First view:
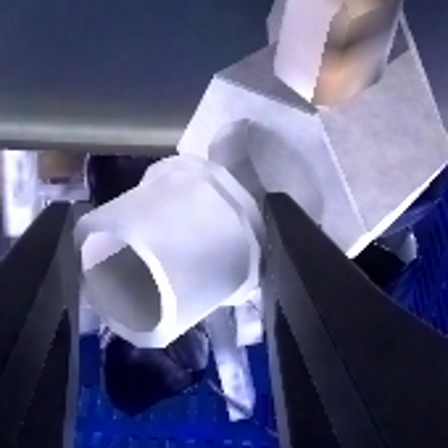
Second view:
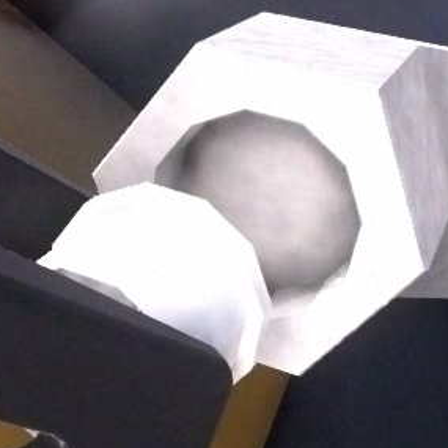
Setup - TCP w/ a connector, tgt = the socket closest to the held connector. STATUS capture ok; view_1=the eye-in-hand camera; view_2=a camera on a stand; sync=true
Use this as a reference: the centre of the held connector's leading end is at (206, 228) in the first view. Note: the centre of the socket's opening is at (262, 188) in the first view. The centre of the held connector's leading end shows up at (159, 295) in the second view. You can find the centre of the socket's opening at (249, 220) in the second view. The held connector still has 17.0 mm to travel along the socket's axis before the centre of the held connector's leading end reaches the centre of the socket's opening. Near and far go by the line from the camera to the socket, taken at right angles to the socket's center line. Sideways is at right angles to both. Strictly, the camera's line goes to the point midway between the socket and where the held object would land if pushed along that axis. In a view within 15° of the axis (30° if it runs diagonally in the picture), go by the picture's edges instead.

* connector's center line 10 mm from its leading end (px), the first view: (158, 259)
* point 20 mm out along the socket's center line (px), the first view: (174, 248)
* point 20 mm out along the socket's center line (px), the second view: (190, 283)
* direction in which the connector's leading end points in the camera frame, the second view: [0.47, -0.46, 0.75]
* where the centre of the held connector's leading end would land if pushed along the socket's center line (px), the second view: (212, 241)
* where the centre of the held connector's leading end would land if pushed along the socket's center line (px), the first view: (280, 177)
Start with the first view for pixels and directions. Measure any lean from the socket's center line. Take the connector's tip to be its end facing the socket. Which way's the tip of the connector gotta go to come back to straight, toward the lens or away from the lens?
Toward
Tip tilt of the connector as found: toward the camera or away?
As found, the tip is tilted 5° away from the camera.
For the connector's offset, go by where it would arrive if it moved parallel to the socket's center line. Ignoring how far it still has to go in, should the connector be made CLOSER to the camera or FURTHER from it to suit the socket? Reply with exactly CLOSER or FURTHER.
FURTHER
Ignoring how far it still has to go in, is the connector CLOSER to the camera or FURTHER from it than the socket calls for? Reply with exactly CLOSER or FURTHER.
CLOSER
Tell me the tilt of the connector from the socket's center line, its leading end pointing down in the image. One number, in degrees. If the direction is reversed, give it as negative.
0
